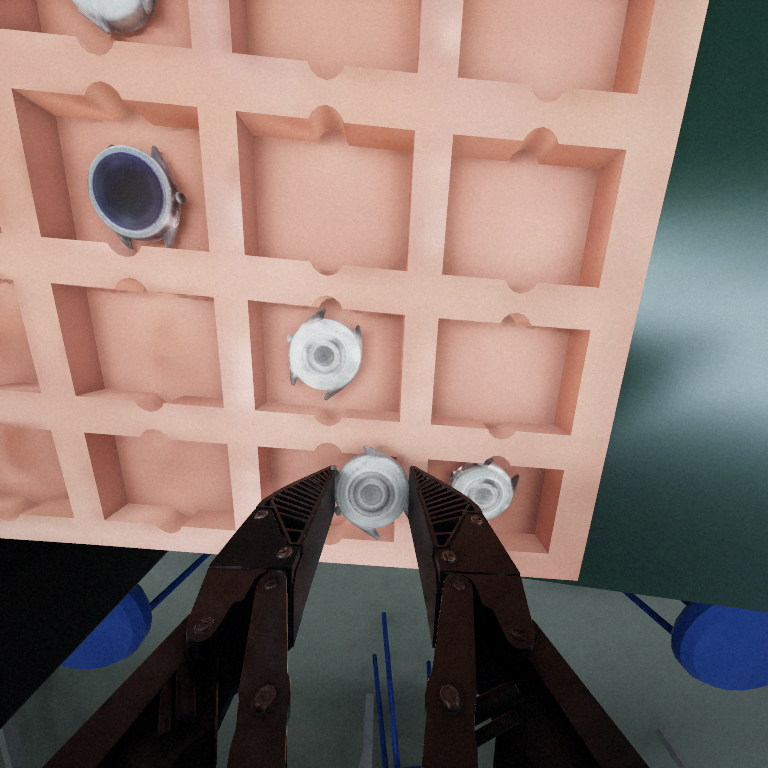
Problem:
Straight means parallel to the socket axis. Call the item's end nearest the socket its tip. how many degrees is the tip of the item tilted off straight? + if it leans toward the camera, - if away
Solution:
-10.2°
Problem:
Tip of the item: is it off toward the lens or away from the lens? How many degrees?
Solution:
Away from the lens, 10.2°
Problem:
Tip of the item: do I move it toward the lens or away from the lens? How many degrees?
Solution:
Toward the lens, 10.2°
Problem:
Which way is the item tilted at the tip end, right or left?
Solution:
Right
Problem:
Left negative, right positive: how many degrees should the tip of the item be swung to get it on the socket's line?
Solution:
-1.9°
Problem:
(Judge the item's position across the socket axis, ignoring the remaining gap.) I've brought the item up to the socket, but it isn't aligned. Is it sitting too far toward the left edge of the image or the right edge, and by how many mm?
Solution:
The right edge, 24 mm
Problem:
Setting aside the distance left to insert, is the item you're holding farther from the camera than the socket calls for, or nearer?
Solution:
Nearer
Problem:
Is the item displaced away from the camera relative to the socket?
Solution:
No
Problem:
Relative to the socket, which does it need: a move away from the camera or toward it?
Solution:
away
